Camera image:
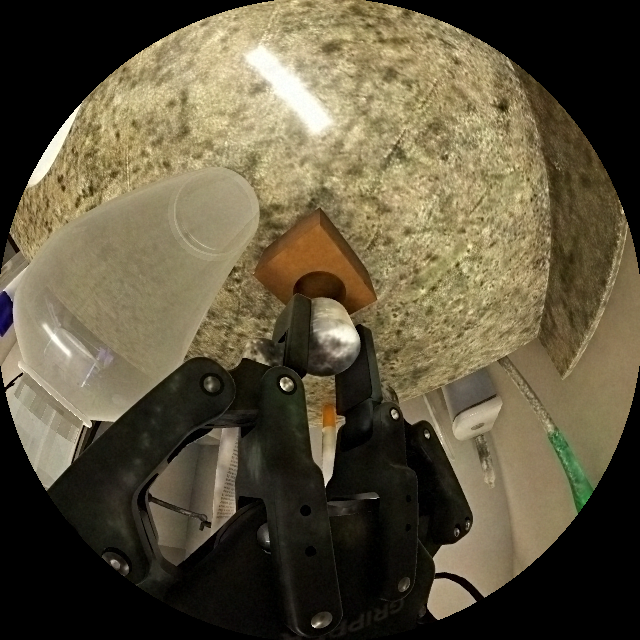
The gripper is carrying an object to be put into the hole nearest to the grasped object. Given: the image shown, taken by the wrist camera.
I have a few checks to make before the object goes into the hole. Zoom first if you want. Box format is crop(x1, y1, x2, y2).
crop(230, 210, 420, 400)
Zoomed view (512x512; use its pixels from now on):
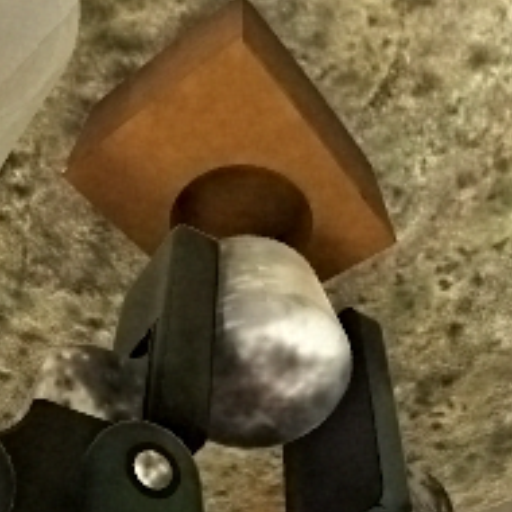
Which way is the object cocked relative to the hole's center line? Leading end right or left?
left
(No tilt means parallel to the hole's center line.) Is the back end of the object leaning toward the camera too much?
Yes
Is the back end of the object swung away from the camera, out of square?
No
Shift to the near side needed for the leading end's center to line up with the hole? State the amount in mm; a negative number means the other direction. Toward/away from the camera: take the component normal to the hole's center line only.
-3.9
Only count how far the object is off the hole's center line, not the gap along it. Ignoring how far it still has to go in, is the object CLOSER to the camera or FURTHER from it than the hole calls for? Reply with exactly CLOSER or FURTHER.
CLOSER
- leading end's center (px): (242, 309)
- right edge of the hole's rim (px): (313, 226)
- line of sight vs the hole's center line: 36°
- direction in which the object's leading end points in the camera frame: [-0.14, -0.50, 0.85]
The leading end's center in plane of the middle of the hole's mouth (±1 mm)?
no
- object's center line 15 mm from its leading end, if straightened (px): (242, 375)
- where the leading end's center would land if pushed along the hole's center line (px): (241, 212)
